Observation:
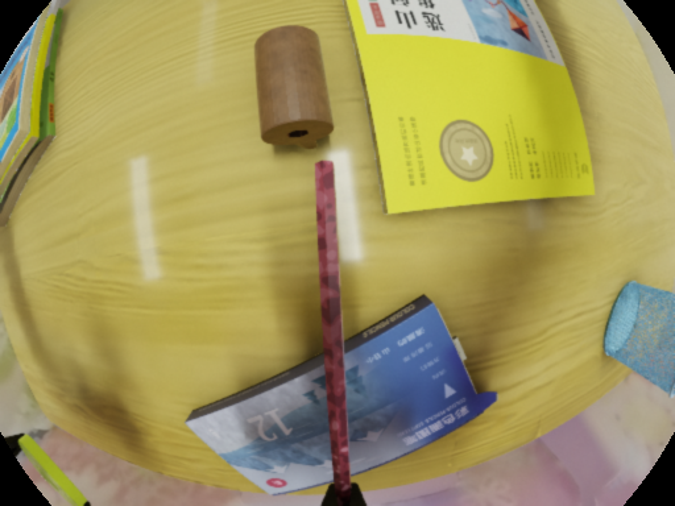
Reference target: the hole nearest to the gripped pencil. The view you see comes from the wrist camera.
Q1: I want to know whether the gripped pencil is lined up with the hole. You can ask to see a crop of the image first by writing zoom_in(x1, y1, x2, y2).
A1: zoom_in(280, 60, 500, 280)
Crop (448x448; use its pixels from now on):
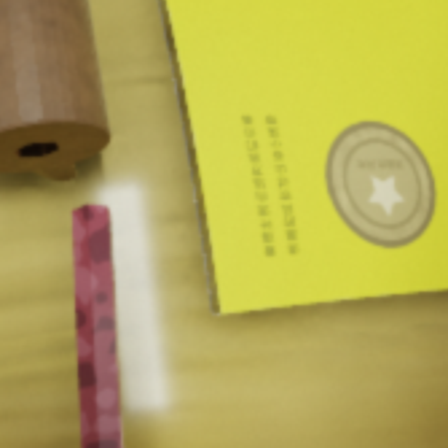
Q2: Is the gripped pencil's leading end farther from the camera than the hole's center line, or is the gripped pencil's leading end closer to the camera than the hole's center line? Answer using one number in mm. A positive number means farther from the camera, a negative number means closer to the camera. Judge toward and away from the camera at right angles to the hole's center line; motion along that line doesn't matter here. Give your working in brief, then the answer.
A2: Leading end at [91, 212], hole at [37, 150]
Gap along the axis ≈ 18.3 mm
Pushed straight in, it lands at [77, 115]
Its miss has a component of 28.8 px closer to the camera
Scale that way ≈ 1.74 px/mm
Offset = 28.8 / 1.74 = 16.6 mm
So: -16.6
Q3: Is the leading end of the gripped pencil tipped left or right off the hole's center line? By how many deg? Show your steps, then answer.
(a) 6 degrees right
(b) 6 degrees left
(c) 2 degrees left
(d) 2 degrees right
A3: Leading end at [91, 212]
30 mm back along its center line: [100, 387]
If it were straight, that would be at [117, 385]
The difference has a component of 18.4 px left
At about 6.02 px/mm, that's 18.4 / 6.02 = 3.1 mm
Its tail end leans asin(3.1 / 30) = 6° that way, so its leading end points right
So: a
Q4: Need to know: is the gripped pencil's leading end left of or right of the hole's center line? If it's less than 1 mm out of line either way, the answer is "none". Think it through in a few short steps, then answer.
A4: Leading end at [91, 212], hole at [37, 150]
Gap along the axis ≈ 18.3 mm
Pushed straight in, it lands at [77, 115]
Its miss has a component of 44.5 px right
Scale that way ≈ 5.24 px/mm
Offset = 44.5 / 5.24 = 8.5 mm
So: right
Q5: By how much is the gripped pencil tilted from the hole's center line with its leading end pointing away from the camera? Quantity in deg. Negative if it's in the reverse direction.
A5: 13
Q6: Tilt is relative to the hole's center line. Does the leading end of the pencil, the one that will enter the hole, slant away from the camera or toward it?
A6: away
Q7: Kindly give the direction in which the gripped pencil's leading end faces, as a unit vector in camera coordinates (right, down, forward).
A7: [-0.05, -0.99, 0.09]
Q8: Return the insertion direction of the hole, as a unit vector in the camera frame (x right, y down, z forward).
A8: [-0.14, -0.98, -0.14]
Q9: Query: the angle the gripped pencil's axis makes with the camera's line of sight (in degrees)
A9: 65 degrees
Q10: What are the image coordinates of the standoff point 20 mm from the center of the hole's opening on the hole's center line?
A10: [50, 243]
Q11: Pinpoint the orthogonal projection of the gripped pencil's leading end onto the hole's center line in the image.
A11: [48, 234]
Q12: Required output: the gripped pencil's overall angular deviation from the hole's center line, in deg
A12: 15 degrees
